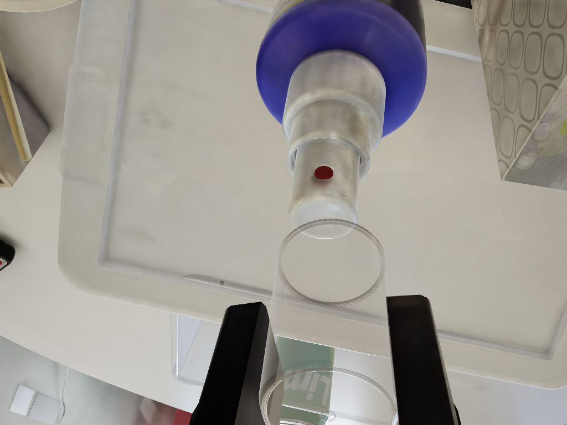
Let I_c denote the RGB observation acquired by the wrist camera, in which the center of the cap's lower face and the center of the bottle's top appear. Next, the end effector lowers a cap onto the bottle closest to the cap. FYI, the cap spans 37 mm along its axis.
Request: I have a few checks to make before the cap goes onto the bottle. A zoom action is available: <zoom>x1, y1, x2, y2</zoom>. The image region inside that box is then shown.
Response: <zoom>140, 85, 480, 425</zoom>
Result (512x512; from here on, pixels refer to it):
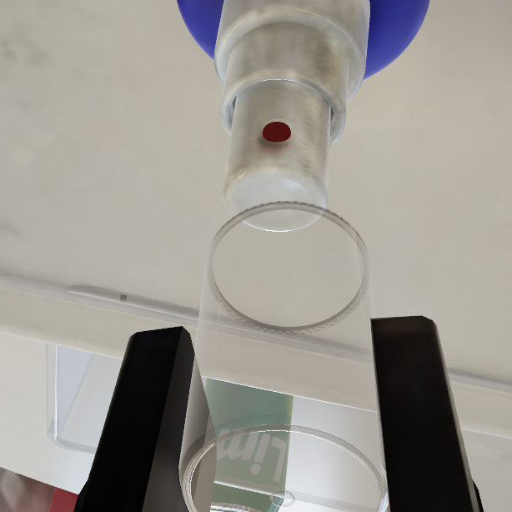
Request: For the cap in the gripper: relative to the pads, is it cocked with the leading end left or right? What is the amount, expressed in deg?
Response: 1° left
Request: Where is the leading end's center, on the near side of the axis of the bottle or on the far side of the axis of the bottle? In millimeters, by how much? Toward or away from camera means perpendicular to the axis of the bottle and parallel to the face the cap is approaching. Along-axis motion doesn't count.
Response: 0 mm
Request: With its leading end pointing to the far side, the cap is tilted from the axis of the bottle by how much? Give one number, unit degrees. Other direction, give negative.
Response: 19
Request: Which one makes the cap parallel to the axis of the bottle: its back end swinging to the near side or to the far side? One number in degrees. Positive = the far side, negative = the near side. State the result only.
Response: 19
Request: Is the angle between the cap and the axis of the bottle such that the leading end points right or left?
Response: Left
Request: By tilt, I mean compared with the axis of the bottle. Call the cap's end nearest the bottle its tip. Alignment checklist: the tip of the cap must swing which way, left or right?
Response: right
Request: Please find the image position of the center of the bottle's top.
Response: (273, 203)
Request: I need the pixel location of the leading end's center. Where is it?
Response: (287, 269)
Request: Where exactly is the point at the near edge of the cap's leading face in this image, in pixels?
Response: (294, 200)
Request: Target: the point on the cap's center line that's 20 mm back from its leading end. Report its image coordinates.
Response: (285, 373)
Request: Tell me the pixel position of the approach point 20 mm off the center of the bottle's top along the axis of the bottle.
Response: (258, 317)
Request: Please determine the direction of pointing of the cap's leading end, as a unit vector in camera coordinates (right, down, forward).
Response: [0.10, -0.52, 0.85]
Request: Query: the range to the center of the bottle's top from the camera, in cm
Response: 11.1 cm
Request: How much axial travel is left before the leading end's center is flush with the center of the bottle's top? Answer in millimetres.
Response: 12 mm
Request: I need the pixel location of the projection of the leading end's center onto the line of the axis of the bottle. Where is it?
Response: (265, 267)
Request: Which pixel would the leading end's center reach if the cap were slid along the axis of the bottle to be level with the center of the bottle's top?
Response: (294, 204)
